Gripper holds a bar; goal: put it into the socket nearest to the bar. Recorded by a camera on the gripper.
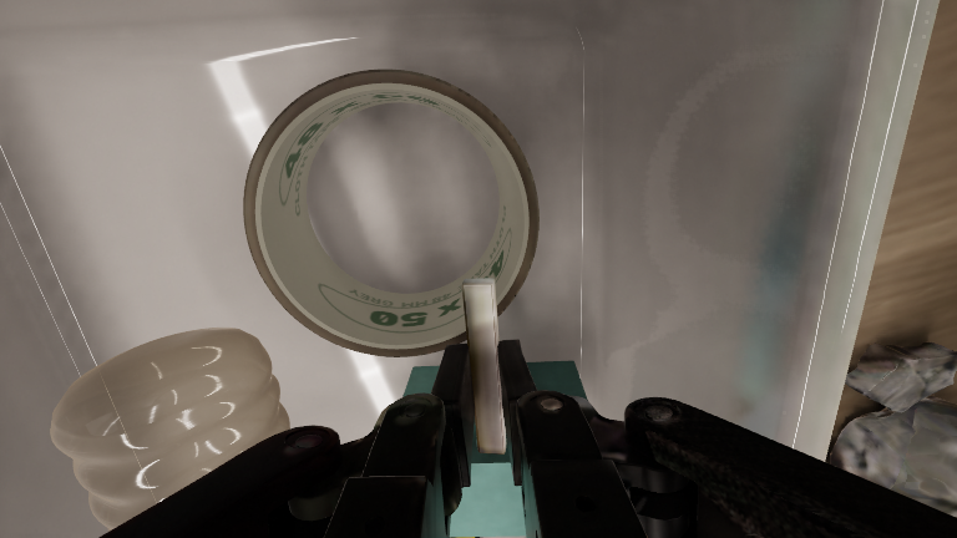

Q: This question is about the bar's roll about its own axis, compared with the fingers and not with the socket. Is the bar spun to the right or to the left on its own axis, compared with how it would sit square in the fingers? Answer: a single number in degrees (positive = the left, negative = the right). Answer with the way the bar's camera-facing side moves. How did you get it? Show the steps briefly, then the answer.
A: Across its leading end, its midline runs from [478, 447] to [506, 449]
Square in the fingers, that would run from [478, 449] to [506, 447]
So it's rolled about 8° to the left
So: 8

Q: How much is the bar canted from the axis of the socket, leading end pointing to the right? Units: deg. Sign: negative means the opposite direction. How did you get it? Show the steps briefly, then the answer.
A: Leading end at [492, 448]
50 mm back along its center line: [480, 310]
If it were straight, that would be at [482, 309]
The difference has a component of 2.0 px to the left
At about 3.49 px/mm, that's 2.0 / 3.49 = 0.6 mm
Its back end leans asin(0.6 / 50) = 1° that way, so its leading end points to the right
So: 1

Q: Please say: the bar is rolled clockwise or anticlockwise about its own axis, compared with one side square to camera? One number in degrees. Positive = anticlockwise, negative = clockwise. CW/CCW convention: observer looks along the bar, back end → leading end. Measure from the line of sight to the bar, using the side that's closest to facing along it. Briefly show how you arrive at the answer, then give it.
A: Across its leading end, its midline runs from [478, 447] to [506, 449]
Square to the camera, that would run from [478, 449] to [506, 447]
So it's rolled about 10° clockwise
So: -10

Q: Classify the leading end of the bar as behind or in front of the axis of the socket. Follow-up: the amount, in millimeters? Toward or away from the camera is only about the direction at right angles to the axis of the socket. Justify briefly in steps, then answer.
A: Leading end at [492, 448], socket at [491, 441]
Gap along the axis ≈ 2.4 mm
Pushed straight in, it lands at [492, 454]
Its miss has a component of 13.6 px toward the viewer
Scale that way ≈ 2.21 px/mm
Offset = 13.6 / 2.21 = 6.2 mm
So: In front, 6.2 mm

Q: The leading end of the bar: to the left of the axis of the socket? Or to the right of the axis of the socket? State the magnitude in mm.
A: Right, 0.1 mm
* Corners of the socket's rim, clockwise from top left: [476, 434], [506, 434], [506, 447], [476, 448]
